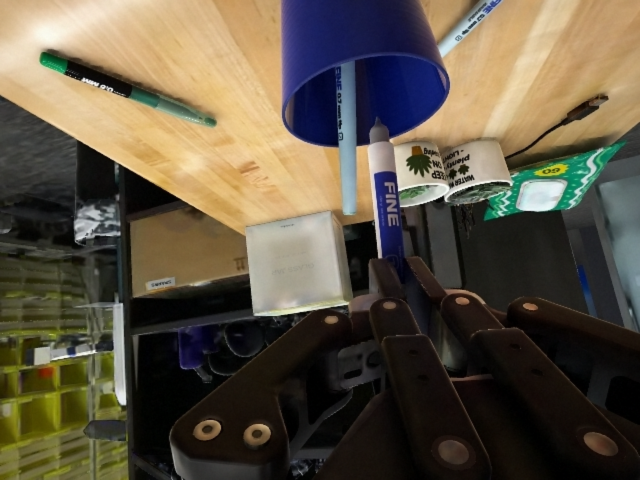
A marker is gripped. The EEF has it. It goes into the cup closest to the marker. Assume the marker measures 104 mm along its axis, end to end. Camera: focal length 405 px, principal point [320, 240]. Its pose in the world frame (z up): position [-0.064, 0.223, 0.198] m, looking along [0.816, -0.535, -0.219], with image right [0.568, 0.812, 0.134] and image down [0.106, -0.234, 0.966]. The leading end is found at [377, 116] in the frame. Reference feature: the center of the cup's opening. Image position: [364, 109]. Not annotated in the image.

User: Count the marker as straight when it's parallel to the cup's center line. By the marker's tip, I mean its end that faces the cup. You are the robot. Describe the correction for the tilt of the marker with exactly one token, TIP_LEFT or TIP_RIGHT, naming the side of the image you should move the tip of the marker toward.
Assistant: TIP_LEFT

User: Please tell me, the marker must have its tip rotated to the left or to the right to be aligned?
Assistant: To the left.

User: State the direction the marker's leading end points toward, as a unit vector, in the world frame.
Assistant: [0.04, 0.07, -1.00]

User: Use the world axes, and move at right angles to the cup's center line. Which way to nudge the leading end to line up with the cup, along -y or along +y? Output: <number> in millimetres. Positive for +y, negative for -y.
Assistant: -9.4

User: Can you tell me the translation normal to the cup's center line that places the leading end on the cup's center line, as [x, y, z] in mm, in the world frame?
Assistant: [8.8, -9.4, 0.0]

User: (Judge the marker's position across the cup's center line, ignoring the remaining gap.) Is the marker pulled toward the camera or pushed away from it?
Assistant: pulled

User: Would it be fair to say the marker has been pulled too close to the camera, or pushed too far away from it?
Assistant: pulled

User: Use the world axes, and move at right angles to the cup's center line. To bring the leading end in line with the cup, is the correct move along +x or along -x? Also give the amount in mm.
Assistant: 8.8 mm +x

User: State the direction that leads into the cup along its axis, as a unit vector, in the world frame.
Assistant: [0.00, 0.00, -1.00]
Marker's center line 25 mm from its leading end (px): [382, 168]
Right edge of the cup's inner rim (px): [446, 90]
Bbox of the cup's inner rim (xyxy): [285, 55, 446, 145]
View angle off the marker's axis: 62°
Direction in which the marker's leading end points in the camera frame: [-0.06, -0.98, 0.21]
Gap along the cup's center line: 11.6 mm
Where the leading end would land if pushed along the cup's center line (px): [373, 94]
